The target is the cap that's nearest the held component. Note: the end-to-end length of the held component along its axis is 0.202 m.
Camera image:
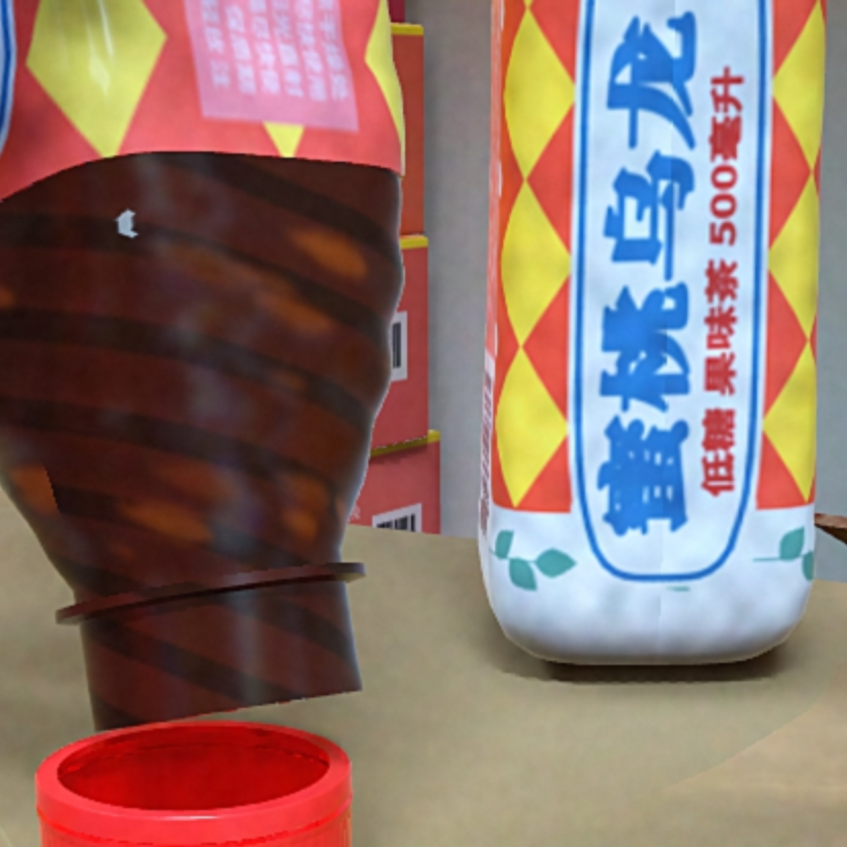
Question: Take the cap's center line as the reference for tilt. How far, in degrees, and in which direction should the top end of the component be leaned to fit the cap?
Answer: 7.0° to the right
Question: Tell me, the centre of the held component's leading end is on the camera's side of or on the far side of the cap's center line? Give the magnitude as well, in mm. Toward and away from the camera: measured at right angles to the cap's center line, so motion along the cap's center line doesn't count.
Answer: 0.8 mm to the camera's side
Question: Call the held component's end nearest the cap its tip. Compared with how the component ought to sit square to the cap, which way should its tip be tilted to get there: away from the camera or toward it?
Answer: Away from the camera
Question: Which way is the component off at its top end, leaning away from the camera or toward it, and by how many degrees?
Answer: Away from the camera, 16.7°
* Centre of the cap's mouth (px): (193,766)
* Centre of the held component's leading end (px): (228,711)
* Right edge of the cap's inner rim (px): (330,761)
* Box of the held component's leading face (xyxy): [94, 690, 362, 732]
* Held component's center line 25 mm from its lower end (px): (198,514)
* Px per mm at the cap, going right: 7.9
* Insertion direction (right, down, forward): [0.03, 0.97, 0.25]
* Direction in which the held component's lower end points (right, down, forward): [0.15, 0.99, -0.04]
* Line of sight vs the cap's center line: 72.2°
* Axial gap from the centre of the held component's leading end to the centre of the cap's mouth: 7.3 mm
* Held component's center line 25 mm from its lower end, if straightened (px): (223,514)
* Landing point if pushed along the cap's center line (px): (230,767)
